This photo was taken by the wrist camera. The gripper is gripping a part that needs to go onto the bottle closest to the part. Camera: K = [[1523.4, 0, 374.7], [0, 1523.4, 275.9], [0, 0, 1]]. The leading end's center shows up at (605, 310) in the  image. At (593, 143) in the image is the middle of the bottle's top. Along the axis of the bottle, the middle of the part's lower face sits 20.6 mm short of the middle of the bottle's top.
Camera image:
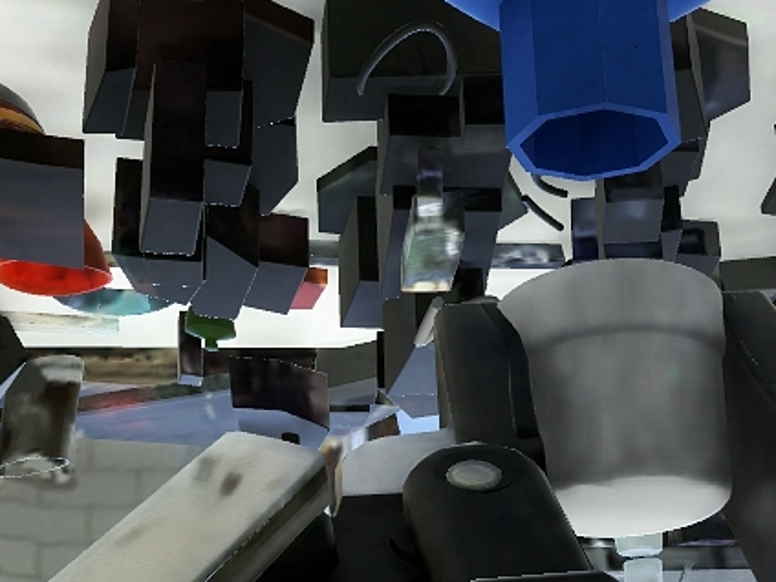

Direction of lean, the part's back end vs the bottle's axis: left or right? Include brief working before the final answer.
Leading end at (605, 310)
20 mm back along its center line: (625, 481)
If it were straight, that would be at (619, 487)
The difference has a component of 6.9 px right
At about 9.6 px/mm, that's 6.9 / 9.6 = 0.7 mm
Its back end leans asin(0.7 / 20) = 2° that way, so its leading end points left
Answer: right
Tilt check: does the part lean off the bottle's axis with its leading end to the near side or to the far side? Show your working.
Leading end at (605, 310)
20 mm back along its center line: (625, 481)
If it were straight, that would be at (619, 487)
The difference has a component of 4.0 px to the near side
At about 2.27 px/mm, that's 4.0 / 2.27 = 1.8 mm
Its back end leans asin(1.8 / 20) = 5° that way, so its leading end points to the far side
Answer: far side
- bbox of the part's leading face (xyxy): [491, 256, 721, 357]
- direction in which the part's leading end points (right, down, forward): [-0.04, -0.89, 0.46]
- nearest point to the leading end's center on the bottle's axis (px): (607, 310)
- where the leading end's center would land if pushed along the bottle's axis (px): (592, 143)
